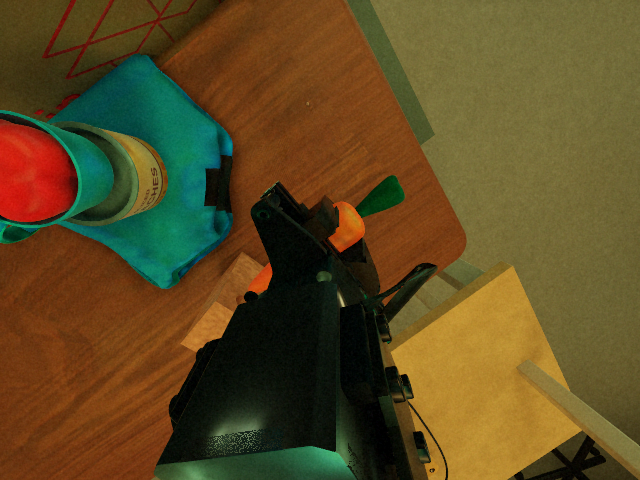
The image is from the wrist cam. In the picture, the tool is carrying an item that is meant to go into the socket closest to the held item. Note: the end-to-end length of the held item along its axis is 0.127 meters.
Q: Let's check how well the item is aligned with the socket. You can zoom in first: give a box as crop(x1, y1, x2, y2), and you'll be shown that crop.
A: crop(210, 240, 310, 340)
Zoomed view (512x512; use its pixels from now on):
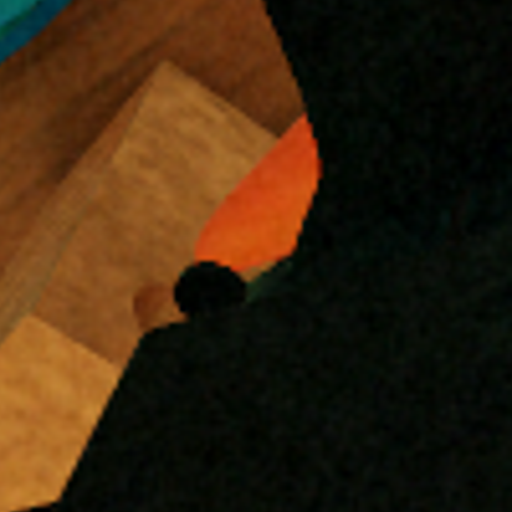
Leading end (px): [201, 262]
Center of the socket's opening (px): [190, 332]
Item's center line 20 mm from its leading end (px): [308, 186]
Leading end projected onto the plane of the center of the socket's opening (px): [167, 303]
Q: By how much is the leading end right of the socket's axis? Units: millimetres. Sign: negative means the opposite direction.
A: -5
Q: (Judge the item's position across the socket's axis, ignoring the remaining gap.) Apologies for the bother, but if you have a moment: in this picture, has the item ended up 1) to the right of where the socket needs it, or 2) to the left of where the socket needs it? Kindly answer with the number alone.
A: 2
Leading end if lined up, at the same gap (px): [225, 291]
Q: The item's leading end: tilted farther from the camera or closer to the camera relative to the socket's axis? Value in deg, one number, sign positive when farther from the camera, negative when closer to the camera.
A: +6
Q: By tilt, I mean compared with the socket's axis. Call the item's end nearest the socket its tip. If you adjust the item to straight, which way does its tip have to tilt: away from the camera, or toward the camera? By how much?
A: Toward the camera, 6 degrees
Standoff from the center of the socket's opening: 8 mm
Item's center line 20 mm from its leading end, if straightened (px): [289, 158]
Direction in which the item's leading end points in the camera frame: [-0.80, 0.57, 0.20]
